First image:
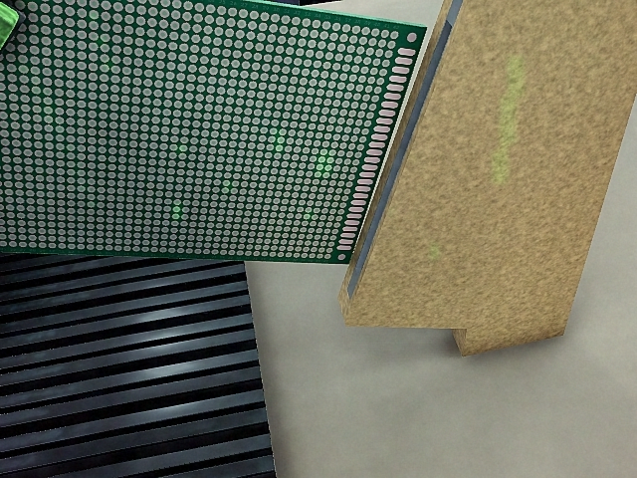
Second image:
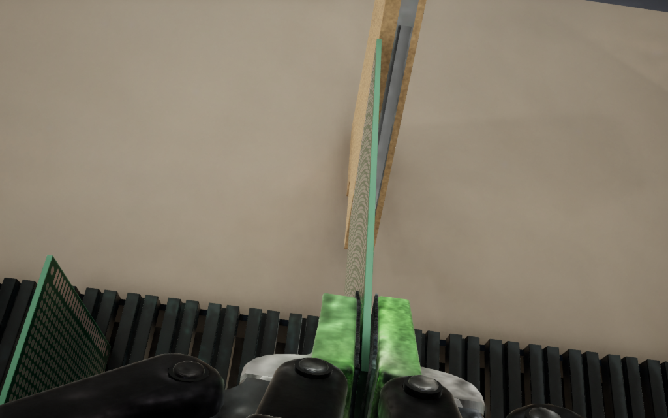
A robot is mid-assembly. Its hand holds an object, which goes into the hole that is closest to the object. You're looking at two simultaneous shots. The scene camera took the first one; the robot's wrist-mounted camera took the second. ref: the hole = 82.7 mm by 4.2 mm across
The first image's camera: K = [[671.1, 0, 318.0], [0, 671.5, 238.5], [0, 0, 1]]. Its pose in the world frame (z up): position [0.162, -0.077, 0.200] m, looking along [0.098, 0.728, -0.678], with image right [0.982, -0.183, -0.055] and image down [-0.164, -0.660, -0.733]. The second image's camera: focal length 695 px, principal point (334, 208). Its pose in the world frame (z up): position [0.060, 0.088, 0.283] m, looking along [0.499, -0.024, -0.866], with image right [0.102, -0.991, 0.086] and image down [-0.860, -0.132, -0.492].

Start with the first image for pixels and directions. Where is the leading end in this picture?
(382, 159)

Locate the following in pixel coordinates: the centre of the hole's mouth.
(396, 164)

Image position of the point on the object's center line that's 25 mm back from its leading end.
(298, 152)

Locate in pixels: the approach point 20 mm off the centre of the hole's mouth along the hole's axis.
(328, 158)

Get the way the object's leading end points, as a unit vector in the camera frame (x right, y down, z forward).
[0.96, 0.04, 0.29]

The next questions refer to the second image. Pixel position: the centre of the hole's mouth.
(384, 133)

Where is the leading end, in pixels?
(364, 139)

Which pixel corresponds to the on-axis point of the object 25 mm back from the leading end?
(361, 187)

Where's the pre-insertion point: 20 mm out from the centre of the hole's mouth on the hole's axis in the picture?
(383, 169)

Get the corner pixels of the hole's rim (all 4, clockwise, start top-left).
(398, 25), (411, 26), (373, 218), (362, 217)

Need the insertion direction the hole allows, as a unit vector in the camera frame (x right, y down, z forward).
[0.07, -0.68, 0.73]

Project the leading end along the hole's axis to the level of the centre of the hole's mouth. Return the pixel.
(364, 137)

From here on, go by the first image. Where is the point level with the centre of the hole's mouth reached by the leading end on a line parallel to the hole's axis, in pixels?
(387, 159)

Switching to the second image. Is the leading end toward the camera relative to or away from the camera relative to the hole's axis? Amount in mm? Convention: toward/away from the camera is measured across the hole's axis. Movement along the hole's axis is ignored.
away, 2 mm

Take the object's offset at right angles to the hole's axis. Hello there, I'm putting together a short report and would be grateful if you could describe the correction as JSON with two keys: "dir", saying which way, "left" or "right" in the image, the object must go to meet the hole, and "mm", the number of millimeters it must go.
{"dir": "right", "mm": 7}

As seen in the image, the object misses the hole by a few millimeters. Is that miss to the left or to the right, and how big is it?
To the left, 7 mm

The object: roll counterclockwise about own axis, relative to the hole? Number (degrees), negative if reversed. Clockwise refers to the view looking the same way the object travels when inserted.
1

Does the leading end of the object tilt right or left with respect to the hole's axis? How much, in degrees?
0°

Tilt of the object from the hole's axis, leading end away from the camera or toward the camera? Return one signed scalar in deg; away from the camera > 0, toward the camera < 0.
-1

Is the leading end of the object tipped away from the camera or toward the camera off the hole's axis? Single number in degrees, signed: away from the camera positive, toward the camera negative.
-1

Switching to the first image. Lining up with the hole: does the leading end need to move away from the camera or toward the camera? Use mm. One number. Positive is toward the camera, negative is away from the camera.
7

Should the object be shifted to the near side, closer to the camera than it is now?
Yes
